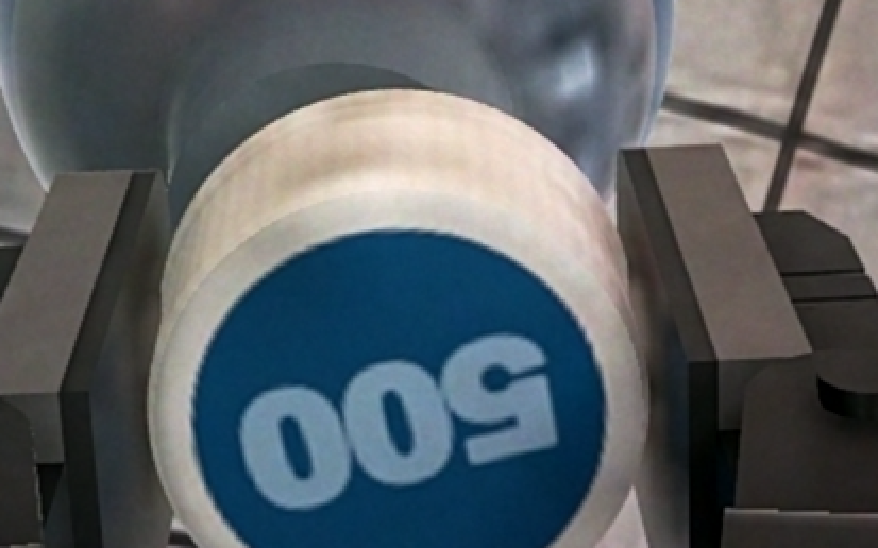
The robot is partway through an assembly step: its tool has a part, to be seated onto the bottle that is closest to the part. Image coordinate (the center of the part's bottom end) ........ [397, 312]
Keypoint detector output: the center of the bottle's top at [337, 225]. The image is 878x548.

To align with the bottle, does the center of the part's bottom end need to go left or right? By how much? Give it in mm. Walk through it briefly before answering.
Leading end at [397, 312], bottle at [337, 225]
Gap along the axis ≈ 14.9 mm
Pushed straight on, it lands at [391, 225]
Its miss has a component of 54.4 px right
Scale that way ≈ 13.82 px/mm
Offset = 54.4 / 13.82 = 3.9 mm
So: 3.9 mm left
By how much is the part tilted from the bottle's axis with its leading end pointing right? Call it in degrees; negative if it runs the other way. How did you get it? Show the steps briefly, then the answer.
Leading end at [397, 312]
10 mm back along its center line: [398, 373]
If it were straight, that would be at [401, 379]
The difference has a component of 2.5 px left
At about 15.99 px/mm, that's 2.5 / 15.99 = 0.2 mm
Its tail end leans asin(0.2 / 10) = 1° that way, so its leading end points right
So: 1
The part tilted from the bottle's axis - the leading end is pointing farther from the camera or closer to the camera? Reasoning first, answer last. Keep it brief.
If it were straight, the part would be seen about 25° from end-on
It's seen about 23° from end-on
Its tail end leans 25 - 23 = 2° closer to the camera, so its leading end points farther from the camera
So: farther
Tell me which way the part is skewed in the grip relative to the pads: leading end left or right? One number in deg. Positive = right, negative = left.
0
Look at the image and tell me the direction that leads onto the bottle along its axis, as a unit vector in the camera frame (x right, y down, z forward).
[-0.06, -0.34, 0.94]
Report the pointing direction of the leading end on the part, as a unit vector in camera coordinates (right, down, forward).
[-0.04, -0.30, 0.95]
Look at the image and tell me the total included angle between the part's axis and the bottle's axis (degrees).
2
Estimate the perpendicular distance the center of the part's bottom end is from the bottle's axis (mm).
3.9
